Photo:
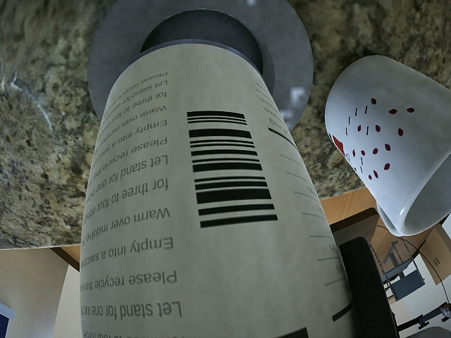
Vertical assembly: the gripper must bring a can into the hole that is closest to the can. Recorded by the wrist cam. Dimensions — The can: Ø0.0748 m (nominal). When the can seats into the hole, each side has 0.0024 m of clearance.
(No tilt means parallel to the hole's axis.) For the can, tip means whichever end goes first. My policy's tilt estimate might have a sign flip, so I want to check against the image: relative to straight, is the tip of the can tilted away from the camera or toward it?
The tip is tilted toward the camera.

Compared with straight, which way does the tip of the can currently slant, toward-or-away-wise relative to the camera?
Toward the camera

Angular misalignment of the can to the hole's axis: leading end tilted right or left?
Left

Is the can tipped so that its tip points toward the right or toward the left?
Its tip points toward the left.

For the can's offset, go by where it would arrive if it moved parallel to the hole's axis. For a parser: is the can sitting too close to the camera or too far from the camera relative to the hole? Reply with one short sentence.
It is too far from the camera.

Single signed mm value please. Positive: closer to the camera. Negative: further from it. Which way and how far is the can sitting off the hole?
-8.1
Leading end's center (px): (188, 115)
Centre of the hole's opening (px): (200, 84)
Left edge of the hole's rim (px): (126, 86)
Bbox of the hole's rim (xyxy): [126, 9, 274, 147]
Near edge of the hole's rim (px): (205, 8)
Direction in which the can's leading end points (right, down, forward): [-0.18, -0.81, 0.56]
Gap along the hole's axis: 20.7 mm
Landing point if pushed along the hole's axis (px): (189, 98)
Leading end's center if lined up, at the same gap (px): (201, 99)
